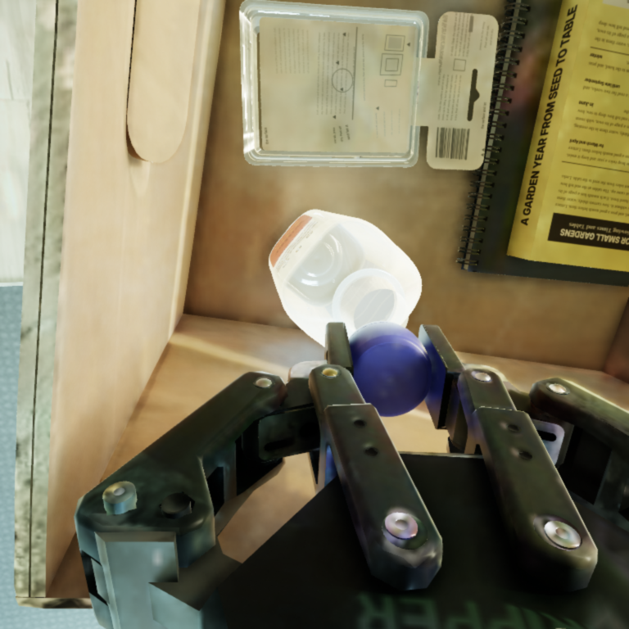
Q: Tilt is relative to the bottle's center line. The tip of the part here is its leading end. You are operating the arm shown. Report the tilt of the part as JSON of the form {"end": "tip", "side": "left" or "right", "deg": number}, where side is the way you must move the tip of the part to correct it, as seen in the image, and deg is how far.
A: {"end": "tip", "side": "left", "deg": 9}
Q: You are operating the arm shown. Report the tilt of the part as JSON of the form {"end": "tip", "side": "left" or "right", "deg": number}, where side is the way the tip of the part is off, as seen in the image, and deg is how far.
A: {"end": "tip", "side": "right", "deg": 9}
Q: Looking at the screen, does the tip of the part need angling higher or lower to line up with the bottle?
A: Higher
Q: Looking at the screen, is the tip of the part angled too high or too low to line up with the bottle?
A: Too low
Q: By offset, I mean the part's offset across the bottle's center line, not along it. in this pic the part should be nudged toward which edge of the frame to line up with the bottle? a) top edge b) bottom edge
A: a
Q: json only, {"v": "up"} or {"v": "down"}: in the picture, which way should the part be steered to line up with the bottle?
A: {"v": "up"}
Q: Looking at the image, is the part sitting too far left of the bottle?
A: Yes
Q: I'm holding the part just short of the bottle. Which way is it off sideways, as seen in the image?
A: Left.
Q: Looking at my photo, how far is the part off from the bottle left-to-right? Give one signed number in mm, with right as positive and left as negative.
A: -4 mm
